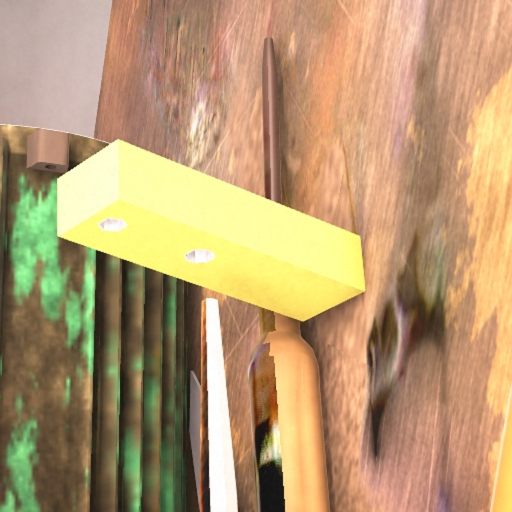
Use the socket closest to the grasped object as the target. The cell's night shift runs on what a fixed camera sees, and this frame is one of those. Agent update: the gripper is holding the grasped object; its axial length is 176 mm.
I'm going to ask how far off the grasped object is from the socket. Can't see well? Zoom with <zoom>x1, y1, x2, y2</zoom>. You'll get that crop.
<zoom>120, 200, 320, 400</zoom>
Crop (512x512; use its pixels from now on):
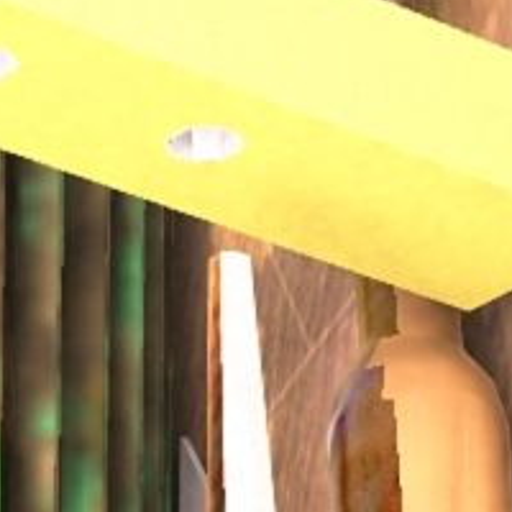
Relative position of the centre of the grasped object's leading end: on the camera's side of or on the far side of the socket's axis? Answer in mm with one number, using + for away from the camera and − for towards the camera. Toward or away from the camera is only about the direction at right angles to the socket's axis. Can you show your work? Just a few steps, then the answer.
Leading end at [229, 260], socket at [204, 144]
Gap along the axis ≈ 18.2 mm
Pushed straight in, it lands at [224, 141]
Its miss has a component of 1.7 px towards the camera
Scale that way ≈ 3.3 px/mm
Offset = 1.7 / 3.3 = 0.5 mm
Answer: -0.5
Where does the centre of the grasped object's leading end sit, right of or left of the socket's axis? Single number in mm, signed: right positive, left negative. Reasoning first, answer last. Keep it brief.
Leading end at [229, 260], socket at [204, 144]
Gap along the axis ≈ 18.2 mm
Pushed straight in, it lands at [224, 141]
Its miss has a component of 21.0 px right
Scale that way ≈ 7.26 px/mm
Offset = 21.0 / 7.26 = 2.9 mm
Answer: +2.9
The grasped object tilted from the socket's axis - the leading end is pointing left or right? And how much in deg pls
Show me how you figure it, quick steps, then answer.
Leading end at [229, 260]
30 mm back along its center line: [239, 464]
If it were straight, that would be at [238, 464]
The difference has a component of 0.7 px right
At about 7.53 px/mm, that's 0.7 / 7.53 = 0.1 mm
Its tail end leans asin(0.1 / 30) = 0° that way
Answer: 0°
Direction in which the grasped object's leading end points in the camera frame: [-0.05, -0.89, 0.45]
